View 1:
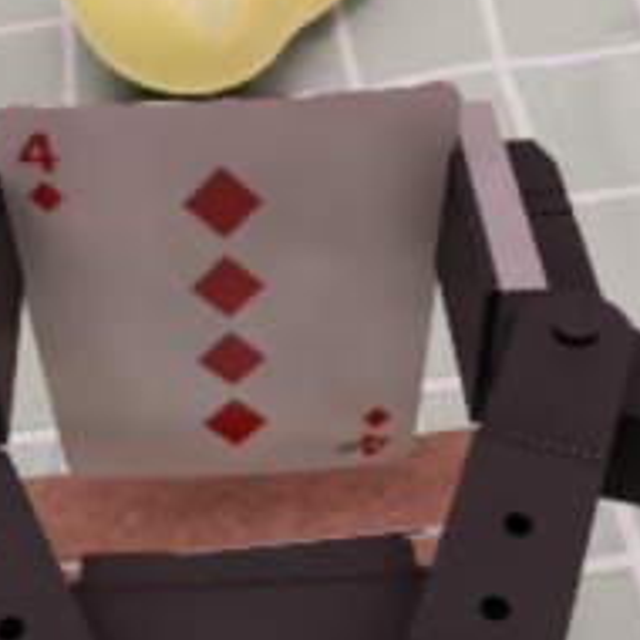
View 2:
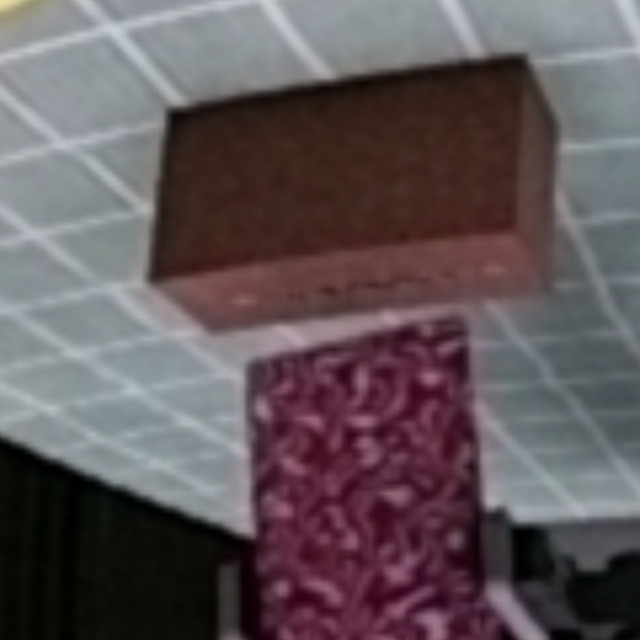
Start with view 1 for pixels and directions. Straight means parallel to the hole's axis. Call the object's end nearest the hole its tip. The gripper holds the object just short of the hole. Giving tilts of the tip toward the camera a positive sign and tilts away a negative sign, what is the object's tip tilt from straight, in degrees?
-2°

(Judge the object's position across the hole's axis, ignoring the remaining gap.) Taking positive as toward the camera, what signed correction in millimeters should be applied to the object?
+7.1 mm

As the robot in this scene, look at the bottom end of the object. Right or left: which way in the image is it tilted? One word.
left

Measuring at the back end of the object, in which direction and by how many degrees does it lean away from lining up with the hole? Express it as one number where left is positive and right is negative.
-6°

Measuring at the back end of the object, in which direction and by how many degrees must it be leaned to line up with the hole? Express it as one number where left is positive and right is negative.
+6°
